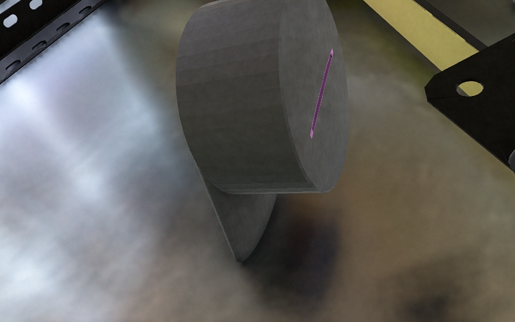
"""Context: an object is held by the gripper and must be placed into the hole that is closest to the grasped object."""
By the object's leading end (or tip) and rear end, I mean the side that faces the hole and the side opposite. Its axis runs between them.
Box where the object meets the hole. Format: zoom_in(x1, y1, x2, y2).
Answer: zoom_in(235, 0, 515, 280)
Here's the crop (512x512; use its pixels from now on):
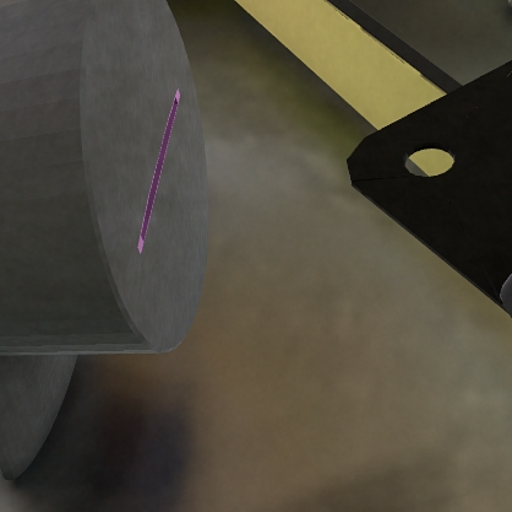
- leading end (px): (346, 160)
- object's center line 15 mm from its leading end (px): (456, 161)
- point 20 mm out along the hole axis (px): (278, 146)
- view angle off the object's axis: 79°

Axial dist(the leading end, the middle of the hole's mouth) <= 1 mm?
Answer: no
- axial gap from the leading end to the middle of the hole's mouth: 30.2 mm
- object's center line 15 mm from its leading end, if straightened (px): (457, 147)

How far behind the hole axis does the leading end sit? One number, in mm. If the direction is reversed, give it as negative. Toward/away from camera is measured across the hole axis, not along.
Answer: -2.6

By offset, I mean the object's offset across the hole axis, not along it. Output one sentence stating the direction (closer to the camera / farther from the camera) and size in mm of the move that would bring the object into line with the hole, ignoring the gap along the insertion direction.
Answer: Move it 2.6 mm farther from the camera.

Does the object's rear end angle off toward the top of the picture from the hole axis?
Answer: no

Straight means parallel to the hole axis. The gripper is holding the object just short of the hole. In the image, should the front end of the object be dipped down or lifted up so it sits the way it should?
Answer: down

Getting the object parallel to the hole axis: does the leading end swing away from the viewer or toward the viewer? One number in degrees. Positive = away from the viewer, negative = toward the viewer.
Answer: -7
